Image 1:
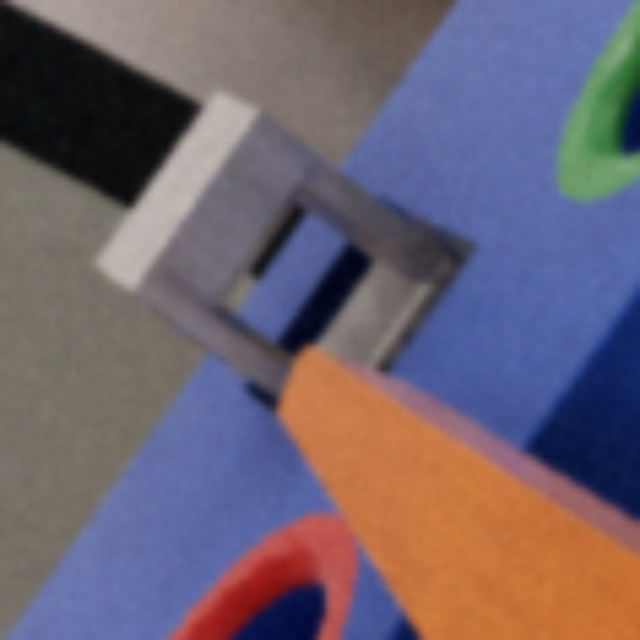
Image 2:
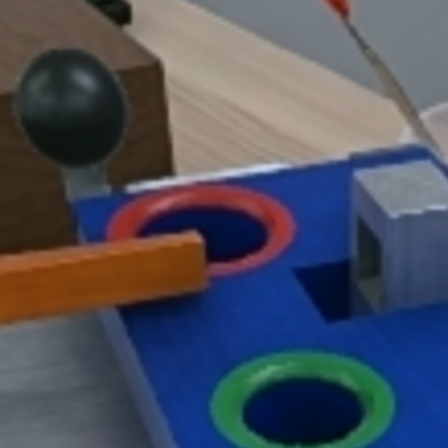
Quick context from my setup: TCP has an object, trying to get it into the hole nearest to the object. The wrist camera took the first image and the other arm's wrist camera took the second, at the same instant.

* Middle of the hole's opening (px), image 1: [323, 296]
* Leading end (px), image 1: [343, 400]
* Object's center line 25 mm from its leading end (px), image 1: [450, 472]
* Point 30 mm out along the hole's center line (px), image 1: [435, 369]
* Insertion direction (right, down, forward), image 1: [-0.21, -0.19, 0.96]
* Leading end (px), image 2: [204, 260]
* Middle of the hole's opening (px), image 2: [369, 263]
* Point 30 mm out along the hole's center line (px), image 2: [192, 294]
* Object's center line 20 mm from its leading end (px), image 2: [79, 281]
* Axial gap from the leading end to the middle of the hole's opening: 26.5 mm
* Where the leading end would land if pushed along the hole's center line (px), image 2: [358, 234]
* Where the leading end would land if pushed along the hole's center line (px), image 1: [253, 332]
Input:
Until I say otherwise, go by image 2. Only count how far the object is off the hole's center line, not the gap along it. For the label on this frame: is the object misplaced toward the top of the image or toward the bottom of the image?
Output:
Top
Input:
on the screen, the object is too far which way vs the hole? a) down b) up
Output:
b
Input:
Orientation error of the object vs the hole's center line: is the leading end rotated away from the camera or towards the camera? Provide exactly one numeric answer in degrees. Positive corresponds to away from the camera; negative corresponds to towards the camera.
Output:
+1
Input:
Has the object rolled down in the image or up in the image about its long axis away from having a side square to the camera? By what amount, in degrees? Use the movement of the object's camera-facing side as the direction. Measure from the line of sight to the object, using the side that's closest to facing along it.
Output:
Can't tell exactly from this view: somewhere between 3 deg down and 39 deg down. I'd look again from closer, or from another side.
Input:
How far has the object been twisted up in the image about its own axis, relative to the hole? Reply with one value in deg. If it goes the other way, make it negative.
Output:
+14
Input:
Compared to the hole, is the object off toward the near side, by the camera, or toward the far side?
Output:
Toward the far side, 3.0 mm.
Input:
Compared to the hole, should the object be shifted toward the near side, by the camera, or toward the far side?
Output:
Toward the near side, 3.0 mm.
